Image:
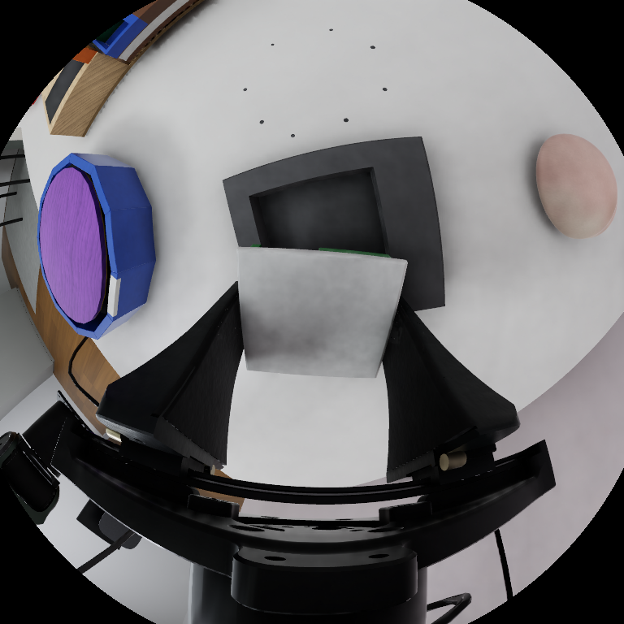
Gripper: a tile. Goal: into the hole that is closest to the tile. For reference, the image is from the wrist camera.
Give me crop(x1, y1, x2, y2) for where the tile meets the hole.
crop(60, 100, 420, 460)
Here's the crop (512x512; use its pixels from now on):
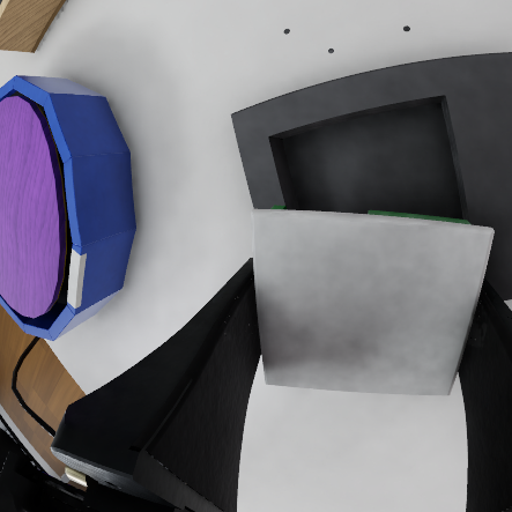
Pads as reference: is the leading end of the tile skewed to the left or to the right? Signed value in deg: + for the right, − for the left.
0
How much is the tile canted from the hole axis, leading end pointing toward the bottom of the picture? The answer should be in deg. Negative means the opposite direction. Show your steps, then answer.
Leading end at (365, 281)
20 mm back along its center line: (365, 314)
If it were straight, that would be at (357, 306)
The difference has a component of 8.0 px toward the bottom of the picture
At about 3.46 px/mm, that's 8.0 / 3.46 = 2.3 mm
Its tail end leans asin(2.3 / 20) = 7° that way, so its leading end points toward the top of the picture
Final answer: -7
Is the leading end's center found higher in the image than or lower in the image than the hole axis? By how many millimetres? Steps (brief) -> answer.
Leading end at (365, 281), hole at (369, 182)
Gap along the axis ≈ 8.7 mm
Pushed straight in, it lands at (368, 273)
Its miss has a component of 91.1 px toward the bottom of the picture
Scale that way ≈ 2.99 px/mm
Offset = 91.1 / 2.99 = 30.5 mm
Final answer: 30.5 mm lower
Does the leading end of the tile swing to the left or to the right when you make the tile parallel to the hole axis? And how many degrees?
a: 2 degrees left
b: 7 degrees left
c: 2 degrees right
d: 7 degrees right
d
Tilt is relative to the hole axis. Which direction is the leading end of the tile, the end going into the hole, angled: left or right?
left
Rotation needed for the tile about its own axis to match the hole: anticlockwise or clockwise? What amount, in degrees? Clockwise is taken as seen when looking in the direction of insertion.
17 degrees anticlockwise
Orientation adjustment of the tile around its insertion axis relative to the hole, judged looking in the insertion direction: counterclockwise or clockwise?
counterclockwise
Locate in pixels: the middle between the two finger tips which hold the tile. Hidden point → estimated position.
(365, 284)
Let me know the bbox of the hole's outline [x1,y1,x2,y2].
[268, 95, 471, 267]
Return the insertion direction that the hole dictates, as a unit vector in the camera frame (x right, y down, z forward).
[0.13, -0.38, 0.92]
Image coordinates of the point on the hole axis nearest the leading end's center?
(366, 183)
